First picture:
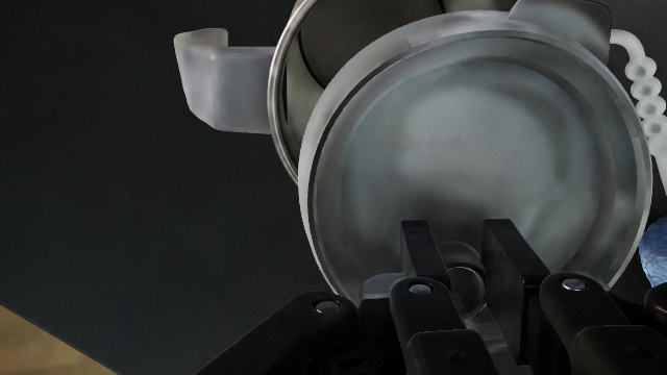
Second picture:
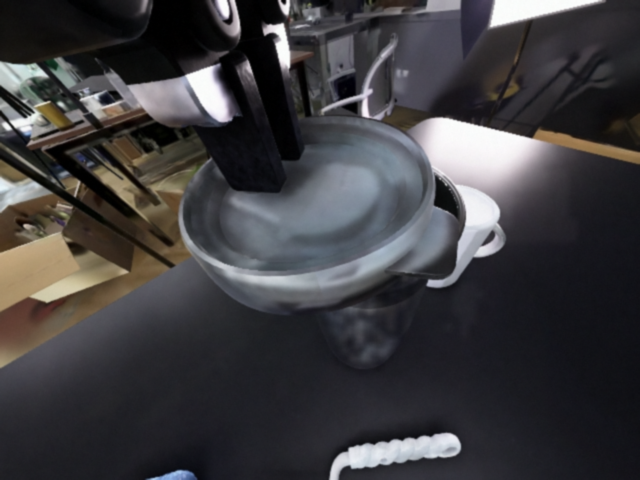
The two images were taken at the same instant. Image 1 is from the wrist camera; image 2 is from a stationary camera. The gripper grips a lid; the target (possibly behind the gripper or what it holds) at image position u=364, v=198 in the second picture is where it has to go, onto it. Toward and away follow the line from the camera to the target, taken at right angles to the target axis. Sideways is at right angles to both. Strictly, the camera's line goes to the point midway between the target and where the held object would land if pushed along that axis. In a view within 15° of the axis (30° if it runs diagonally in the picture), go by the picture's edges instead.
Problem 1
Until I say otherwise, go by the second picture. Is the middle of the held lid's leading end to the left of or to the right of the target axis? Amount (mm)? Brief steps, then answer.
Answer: Leading end at (311, 207), target at (364, 198)
Gap along the axis ≈ 4.4 mm
Pushed straight on, it lands at (312, 215)
Its miss has a component of 53.0 px left
Scale that way ≈ 2.17 px/mm
Offset = 53.0 / 2.17 = 24.4 mm
So: left, 24.4 mm
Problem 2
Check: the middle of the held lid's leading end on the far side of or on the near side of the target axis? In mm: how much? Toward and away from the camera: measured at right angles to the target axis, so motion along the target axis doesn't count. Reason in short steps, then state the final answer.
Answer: The second picture: leading end at (311, 207), target at (364, 198)
The first picture: leading end at (463, 180), target at (414, 103)
Let g be the gap along the axis, d the offset away from the second picture's camera, and s the offset to the right in the second picture
s ≈ -24.4 mm
In the second picture it looks -4.0 mm out along the axis: 0.76 g + 0.64 d + 0.11 s = -4.0
In the first picture it looks 0.4 mm across the axis (right is positive): -0.96 d + 0.27 s = 0.4
Solving: g = 4.4 mm, d = -7.3 mm
So: near side, 7.3 mm
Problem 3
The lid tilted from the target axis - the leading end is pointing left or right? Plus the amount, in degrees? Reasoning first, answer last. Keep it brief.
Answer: Leading end at (311, 207)
20 mm back along its center line: (301, 167)
If it were straight, that would be at (301, 167)
The difference has a component of 0.2 px right
At about 2.73 px/mm, that's 0.2 / 2.73 = 0.1 mm
Its tail end leans asin(0.1 / 20) = 0° that way
So: 0°
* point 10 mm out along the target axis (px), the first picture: (419, 110)
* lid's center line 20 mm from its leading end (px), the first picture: (478, 203)
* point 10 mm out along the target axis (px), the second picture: (365, 180)
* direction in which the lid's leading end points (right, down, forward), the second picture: [0.14, 0.60, 0.79]
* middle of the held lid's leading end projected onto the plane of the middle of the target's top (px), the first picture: (460, 175)
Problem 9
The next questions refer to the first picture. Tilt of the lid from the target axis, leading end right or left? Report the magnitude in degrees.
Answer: left, 1°
